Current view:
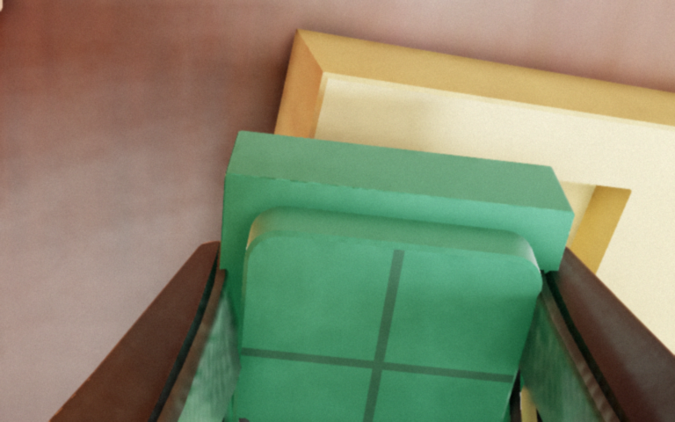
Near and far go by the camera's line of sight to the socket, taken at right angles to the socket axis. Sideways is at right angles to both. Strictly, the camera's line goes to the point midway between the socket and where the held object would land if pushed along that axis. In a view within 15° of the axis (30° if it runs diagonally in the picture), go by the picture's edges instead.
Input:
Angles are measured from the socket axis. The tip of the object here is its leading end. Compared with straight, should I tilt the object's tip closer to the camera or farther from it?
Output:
Closer to the camera.
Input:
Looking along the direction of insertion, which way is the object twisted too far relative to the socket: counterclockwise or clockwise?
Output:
counterclockwise
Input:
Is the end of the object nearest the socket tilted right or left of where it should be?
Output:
right
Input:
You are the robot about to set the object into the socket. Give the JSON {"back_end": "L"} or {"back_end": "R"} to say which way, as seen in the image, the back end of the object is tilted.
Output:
{"back_end": "L"}
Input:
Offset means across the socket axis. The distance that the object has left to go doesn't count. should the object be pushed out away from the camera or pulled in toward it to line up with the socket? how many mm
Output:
pushed out away from the camera, 30.9 mm
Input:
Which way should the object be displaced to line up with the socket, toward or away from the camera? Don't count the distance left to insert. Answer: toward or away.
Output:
away
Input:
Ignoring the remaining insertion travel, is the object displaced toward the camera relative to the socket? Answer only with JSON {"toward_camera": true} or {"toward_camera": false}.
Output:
{"toward_camera": true}
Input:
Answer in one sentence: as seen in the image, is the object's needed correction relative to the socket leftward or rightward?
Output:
Its needed correction is rightward.
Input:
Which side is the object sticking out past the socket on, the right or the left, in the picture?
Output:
left
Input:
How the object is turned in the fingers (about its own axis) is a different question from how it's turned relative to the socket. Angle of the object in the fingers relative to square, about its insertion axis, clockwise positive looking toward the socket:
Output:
+8°
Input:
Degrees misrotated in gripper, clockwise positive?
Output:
+8°
